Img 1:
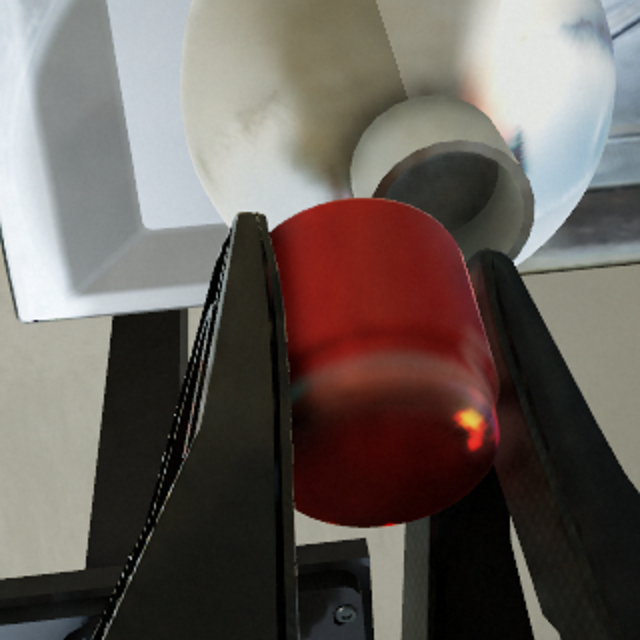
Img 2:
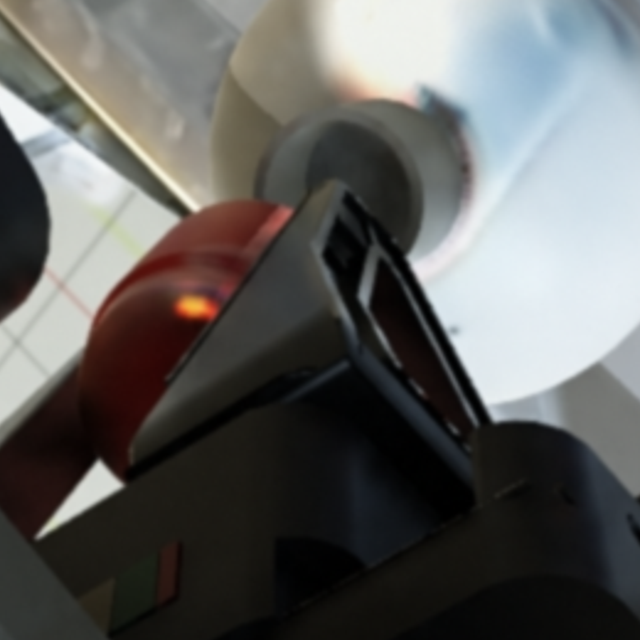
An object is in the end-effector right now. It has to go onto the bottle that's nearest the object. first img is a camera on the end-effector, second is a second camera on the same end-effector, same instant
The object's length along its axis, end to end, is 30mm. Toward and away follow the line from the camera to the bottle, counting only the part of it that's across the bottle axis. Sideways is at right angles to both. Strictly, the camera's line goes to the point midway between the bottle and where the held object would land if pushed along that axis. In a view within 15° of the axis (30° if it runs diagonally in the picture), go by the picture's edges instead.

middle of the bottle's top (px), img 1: (450, 220)
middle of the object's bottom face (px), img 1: (351, 280)
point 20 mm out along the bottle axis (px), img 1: (485, 297)
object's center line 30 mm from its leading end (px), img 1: (385, 468)
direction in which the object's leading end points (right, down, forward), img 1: [-0.09, -0.69, 0.72]
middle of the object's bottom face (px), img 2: (256, 309)
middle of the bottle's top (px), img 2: (336, 198)
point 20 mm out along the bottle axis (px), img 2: (273, 220)
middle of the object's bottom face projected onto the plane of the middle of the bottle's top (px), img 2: (282, 297)
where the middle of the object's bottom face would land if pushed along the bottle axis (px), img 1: (343, 249)

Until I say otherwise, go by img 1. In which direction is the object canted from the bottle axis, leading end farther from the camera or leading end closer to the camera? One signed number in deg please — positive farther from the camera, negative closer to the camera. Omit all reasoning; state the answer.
-11.9

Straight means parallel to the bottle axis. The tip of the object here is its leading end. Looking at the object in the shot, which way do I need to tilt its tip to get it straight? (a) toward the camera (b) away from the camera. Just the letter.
b

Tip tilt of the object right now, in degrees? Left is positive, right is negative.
-3.9°

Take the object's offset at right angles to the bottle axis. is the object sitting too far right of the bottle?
no
